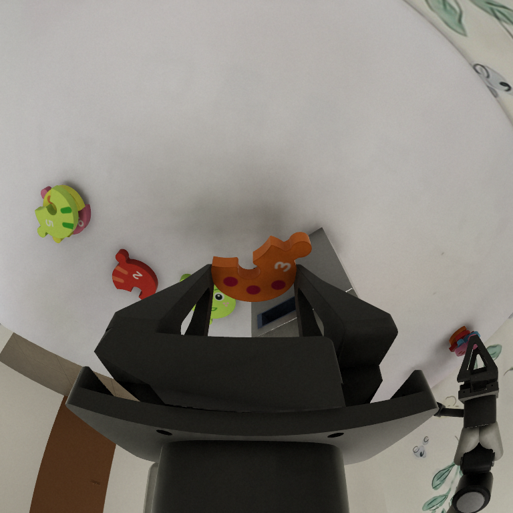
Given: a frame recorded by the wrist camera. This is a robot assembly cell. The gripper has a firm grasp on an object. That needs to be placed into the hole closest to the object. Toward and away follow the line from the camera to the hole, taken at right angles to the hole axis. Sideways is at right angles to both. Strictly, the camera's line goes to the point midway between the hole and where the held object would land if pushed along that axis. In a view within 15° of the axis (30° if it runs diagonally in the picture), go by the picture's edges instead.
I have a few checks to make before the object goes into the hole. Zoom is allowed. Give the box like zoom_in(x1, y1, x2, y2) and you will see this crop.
zoom_in(200, 230, 330, 360)
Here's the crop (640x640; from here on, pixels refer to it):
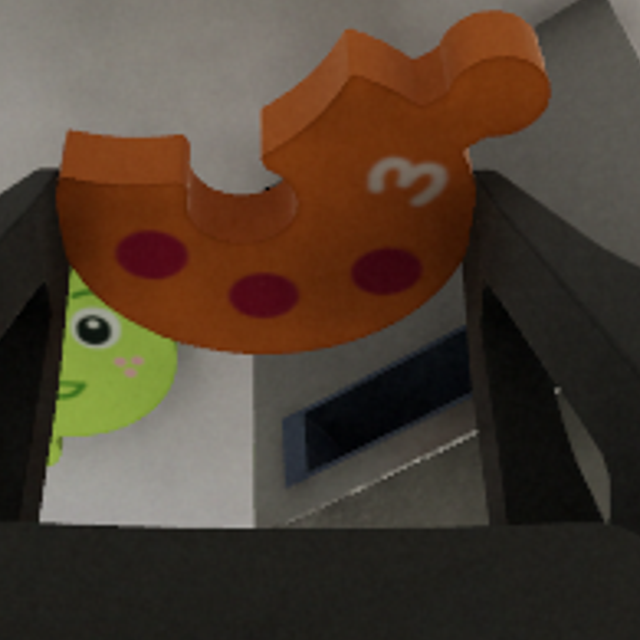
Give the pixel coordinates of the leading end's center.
(376, 307)
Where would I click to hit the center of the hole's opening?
(440, 374)
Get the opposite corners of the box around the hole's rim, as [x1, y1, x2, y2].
[304, 269, 594, 473]
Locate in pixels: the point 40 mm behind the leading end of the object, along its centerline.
(184, 123)
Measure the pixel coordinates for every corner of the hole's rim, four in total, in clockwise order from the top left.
(304, 413), (575, 269), (594, 327), (307, 473)
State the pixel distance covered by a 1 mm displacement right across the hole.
7.3
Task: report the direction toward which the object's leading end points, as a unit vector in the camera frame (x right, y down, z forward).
[0.58, 0.60, 0.56]
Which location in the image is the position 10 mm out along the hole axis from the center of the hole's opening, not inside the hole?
(402, 332)
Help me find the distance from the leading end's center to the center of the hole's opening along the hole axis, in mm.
16 mm
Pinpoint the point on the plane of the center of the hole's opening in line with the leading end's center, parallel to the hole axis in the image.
(439, 376)
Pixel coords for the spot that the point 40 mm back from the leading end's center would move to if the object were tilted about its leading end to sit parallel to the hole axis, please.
(184, 98)
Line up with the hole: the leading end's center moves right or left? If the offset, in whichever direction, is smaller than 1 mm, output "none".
none
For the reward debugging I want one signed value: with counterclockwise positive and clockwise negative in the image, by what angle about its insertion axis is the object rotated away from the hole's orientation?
-5°
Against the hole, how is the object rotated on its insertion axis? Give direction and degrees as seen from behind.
Clockwise 5°
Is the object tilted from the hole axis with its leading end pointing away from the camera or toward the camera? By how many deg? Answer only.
Away, 6°
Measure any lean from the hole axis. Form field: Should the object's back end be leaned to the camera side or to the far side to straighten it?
The back end should be leaned 6° to the far side.
